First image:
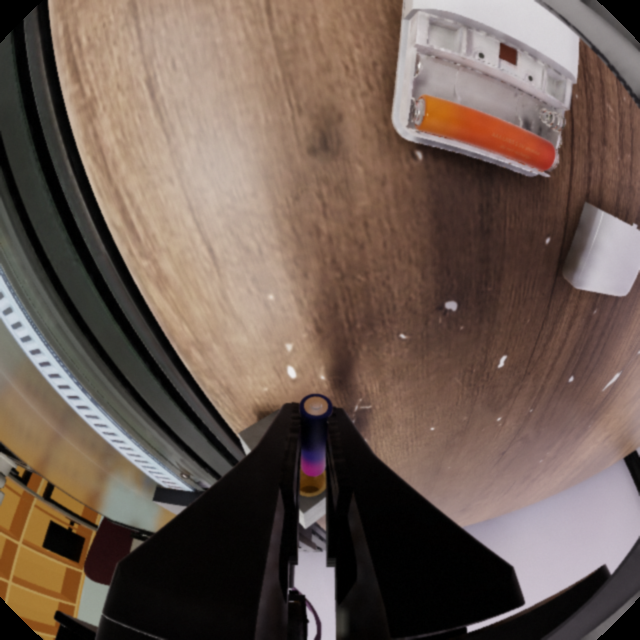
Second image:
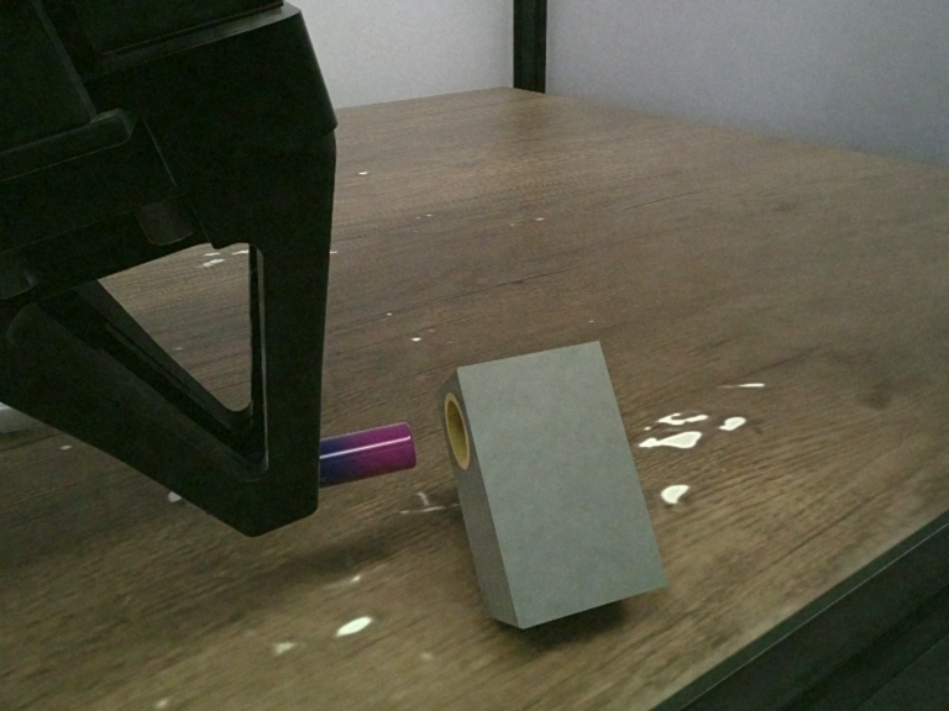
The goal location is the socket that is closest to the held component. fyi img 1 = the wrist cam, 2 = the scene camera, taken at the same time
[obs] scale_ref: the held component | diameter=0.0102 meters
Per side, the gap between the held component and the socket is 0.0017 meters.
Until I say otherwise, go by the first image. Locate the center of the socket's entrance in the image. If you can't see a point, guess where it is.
[309, 479]
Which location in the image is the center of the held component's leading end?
[313, 466]
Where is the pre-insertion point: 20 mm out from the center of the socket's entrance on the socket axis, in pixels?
[308, 460]
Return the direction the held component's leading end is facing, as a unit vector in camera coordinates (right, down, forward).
[-0.04, 0.81, 0.59]
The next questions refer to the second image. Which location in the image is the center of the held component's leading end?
[412, 444]
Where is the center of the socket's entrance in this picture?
[456, 431]
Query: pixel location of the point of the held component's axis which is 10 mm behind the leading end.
[366, 454]
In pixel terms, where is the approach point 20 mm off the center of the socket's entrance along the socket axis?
[365, 450]
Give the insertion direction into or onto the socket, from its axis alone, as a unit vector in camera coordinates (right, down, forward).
[0.94, -0.18, 0.28]
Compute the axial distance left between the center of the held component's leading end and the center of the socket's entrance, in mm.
9.7
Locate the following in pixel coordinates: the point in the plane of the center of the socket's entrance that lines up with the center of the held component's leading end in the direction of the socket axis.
[454, 435]
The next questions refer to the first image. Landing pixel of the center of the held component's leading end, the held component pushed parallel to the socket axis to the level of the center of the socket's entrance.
[313, 474]
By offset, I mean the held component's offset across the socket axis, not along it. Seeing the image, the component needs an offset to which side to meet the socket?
The left
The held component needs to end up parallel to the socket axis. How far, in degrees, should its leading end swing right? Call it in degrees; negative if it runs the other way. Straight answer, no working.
+1
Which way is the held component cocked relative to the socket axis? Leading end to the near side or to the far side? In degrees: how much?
1 deg to the near side
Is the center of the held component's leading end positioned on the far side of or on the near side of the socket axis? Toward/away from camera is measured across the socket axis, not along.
far side
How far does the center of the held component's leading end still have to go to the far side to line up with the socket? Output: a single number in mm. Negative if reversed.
-2.1
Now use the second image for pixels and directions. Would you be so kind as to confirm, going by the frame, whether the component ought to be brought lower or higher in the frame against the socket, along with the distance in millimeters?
Higher, 0.8 mm
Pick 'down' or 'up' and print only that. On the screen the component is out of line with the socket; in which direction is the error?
down
